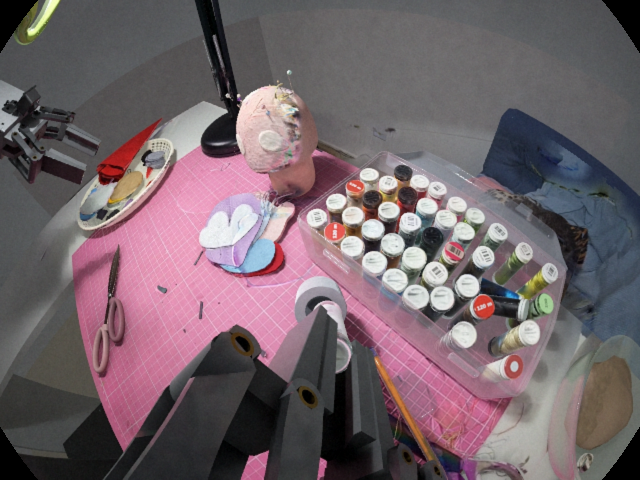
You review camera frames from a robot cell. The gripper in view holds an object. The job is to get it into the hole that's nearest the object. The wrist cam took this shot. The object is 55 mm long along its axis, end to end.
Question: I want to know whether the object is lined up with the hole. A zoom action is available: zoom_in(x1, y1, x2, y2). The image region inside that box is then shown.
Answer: zoom_in(280, 240, 380, 340)
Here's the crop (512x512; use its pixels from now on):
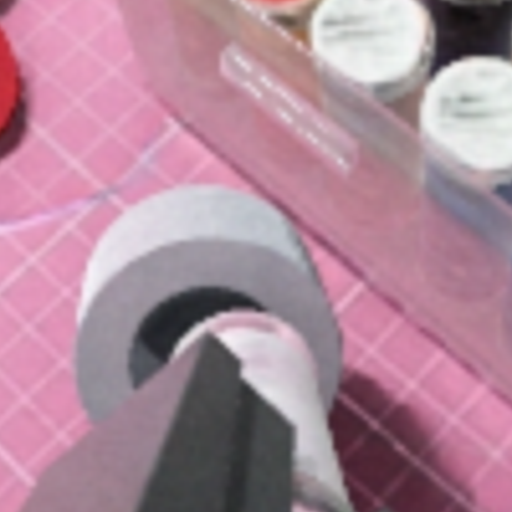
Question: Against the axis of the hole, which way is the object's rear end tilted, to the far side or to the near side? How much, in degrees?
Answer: Near side, 4 deg
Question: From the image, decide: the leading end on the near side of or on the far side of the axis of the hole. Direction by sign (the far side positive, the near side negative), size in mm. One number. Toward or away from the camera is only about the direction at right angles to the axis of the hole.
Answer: 0
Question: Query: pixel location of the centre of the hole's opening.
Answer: x=208, y=364
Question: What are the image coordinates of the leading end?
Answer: x=242, y=384
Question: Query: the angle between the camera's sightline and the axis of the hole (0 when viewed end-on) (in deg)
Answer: 22 deg
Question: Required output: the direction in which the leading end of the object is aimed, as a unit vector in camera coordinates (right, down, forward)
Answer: [-0.02, -0.03, 1.00]
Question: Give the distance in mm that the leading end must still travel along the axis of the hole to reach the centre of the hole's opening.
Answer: 8 mm
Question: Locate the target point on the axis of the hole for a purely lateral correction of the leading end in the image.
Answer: x=211, y=388
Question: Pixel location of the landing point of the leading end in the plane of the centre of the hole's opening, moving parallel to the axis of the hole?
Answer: x=238, y=360
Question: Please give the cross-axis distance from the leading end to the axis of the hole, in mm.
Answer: 4 mm
